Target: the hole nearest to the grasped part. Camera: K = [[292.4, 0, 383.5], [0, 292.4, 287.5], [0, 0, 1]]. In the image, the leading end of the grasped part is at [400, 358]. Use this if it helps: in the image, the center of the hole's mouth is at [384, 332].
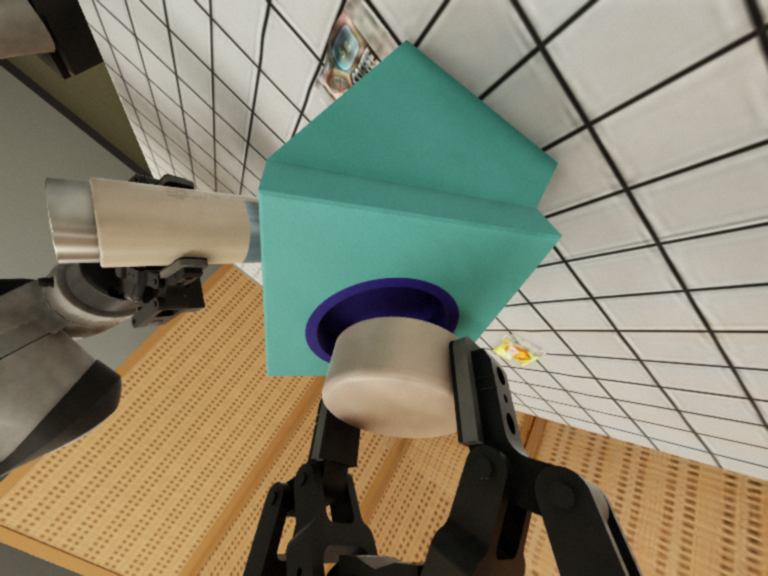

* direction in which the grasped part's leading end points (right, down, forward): [0.12, -0.71, 0.69]
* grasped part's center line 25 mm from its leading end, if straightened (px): [411, 410]
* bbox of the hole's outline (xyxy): [317, 287, 448, 365]
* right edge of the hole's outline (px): [448, 319]
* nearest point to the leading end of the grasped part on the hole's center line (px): [388, 358]
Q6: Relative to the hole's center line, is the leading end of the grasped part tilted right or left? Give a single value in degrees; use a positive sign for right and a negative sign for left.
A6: 15.0
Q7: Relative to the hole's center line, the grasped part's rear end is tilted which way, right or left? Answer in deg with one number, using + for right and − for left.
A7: -15.0
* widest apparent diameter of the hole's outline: 133 px
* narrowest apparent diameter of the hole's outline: 76 px
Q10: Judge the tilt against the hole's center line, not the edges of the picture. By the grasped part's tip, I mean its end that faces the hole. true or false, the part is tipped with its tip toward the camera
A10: false
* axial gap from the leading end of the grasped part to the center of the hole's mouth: 15.2 mm
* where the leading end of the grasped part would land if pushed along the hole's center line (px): [395, 331]
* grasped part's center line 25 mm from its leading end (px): [395, 410]
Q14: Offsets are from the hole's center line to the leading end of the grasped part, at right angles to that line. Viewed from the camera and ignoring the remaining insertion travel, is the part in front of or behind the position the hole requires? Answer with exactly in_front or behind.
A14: behind
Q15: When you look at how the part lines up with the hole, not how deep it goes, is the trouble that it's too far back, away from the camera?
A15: Yes
